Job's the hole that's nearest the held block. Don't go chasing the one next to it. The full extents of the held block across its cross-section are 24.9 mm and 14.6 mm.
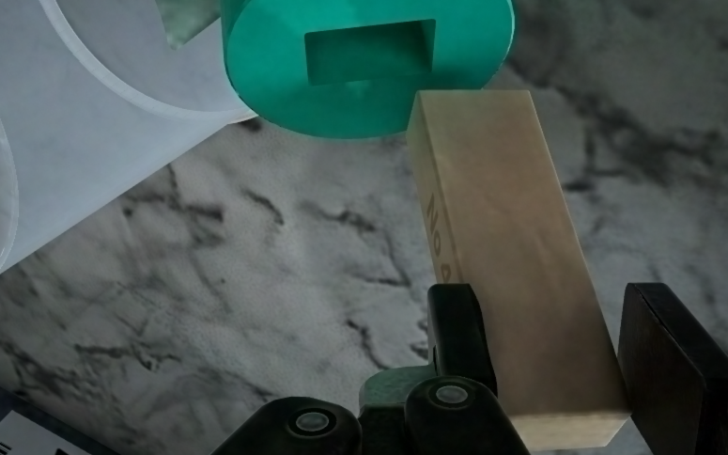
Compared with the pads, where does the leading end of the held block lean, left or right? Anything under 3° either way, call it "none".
left
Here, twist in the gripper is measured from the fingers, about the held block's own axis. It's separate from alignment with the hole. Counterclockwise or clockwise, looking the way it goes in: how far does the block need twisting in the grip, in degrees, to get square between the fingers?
counterclockwise, 7 degrees
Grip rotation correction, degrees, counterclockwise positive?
+7°
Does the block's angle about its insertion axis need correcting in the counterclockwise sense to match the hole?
Yes.
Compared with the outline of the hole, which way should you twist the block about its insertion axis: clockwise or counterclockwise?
Twist it counterclockwise.
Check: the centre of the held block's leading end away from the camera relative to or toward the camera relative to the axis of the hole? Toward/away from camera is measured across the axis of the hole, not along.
away
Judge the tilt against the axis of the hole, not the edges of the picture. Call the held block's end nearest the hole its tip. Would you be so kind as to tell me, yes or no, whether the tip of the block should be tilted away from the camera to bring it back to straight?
No
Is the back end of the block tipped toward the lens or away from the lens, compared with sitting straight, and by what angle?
Toward the lens, 5°
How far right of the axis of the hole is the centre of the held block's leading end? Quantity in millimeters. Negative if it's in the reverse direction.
17.6
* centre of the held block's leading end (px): (465,112)
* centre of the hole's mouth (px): (370,53)
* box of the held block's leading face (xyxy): [404, 87, 529, 135]
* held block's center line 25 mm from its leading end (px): (490,202)
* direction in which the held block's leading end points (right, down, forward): [-0.12, -0.80, 0.59]
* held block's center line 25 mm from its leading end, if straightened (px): (488,209)
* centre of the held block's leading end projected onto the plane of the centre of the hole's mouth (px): (455,68)
